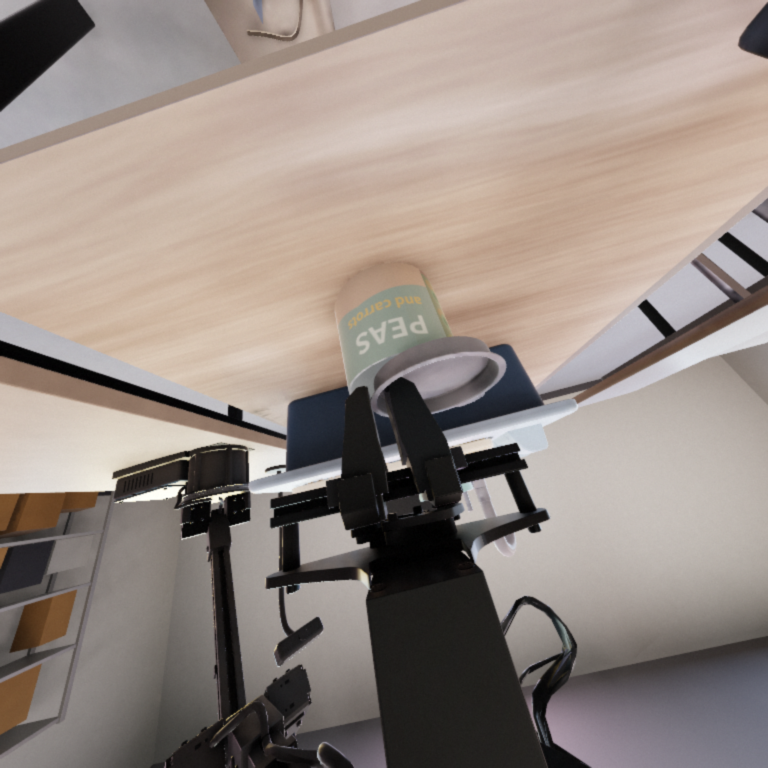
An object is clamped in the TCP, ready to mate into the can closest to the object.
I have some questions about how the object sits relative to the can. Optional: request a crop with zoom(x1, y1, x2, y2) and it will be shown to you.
zoom(300, 240, 620, 560)
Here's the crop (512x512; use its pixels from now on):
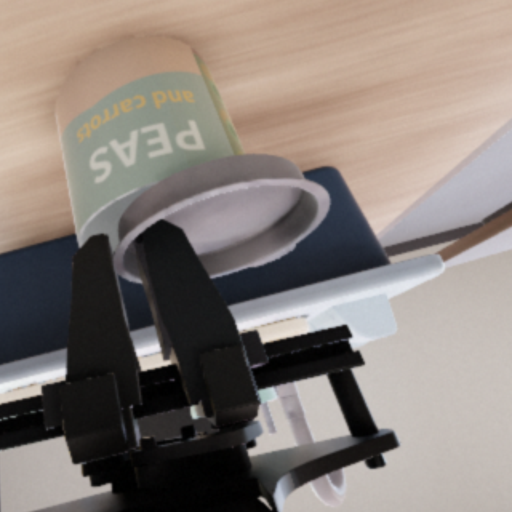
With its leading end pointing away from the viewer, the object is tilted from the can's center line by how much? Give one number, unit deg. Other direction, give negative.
2
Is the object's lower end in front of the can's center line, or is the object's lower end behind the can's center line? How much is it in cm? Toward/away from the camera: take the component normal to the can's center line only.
in front, 0.5 cm
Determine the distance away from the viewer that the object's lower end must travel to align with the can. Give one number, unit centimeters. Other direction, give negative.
0.5
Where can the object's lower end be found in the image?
(208, 214)
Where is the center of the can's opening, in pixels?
(170, 226)
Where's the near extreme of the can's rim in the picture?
(151, 184)
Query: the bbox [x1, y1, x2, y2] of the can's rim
[81, 174, 258, 262]
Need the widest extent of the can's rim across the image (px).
184 px
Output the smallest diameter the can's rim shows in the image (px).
75 px
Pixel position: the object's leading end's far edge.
(215, 247)
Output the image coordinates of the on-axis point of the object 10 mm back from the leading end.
(218, 242)
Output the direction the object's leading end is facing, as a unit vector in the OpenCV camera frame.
[-0.21, -0.87, 0.45]
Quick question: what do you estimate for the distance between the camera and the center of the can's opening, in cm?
12.9 cm
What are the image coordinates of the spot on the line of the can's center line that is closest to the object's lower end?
(172, 232)
